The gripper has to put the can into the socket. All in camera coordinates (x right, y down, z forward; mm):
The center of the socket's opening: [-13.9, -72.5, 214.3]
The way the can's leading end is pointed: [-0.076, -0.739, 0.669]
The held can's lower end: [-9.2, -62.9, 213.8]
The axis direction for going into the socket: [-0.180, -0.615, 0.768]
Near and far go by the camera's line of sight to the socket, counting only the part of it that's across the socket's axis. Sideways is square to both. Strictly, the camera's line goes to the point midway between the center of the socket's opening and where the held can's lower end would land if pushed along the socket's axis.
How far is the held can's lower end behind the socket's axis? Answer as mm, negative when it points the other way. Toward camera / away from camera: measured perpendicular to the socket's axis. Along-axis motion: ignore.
7.9

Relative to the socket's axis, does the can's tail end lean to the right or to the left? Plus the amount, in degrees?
left, 8°

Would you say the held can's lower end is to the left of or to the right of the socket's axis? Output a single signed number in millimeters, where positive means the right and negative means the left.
1.0

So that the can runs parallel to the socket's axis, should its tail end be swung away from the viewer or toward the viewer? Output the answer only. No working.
toward
